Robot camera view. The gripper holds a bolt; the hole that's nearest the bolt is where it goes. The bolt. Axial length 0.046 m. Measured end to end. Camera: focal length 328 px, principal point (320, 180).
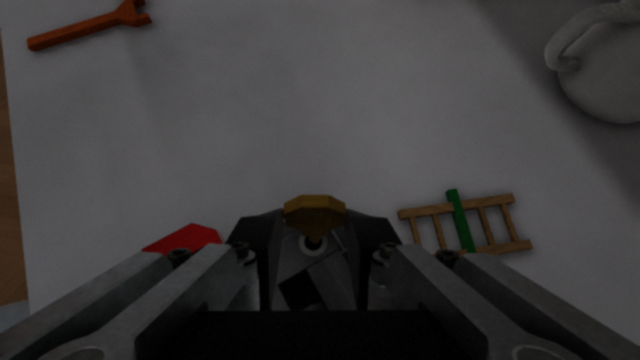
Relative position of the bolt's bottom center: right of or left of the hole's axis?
right

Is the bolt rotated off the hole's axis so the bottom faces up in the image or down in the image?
down

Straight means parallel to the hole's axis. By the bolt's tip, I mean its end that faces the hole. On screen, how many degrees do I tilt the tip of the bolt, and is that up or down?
10°, up
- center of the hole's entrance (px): (313, 241)
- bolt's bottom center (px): (314, 240)
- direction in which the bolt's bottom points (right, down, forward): [-0.01, 0.50, 0.86]
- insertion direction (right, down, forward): [0.00, 0.35, 0.94]
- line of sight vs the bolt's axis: 20°

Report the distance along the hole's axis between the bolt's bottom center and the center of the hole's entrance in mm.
Can't tell exactly when looking along the axis: roughly 0 to 5 mm. A look from the side would settle it.
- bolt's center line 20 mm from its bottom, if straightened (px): (313, 232)
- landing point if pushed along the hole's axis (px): (314, 240)
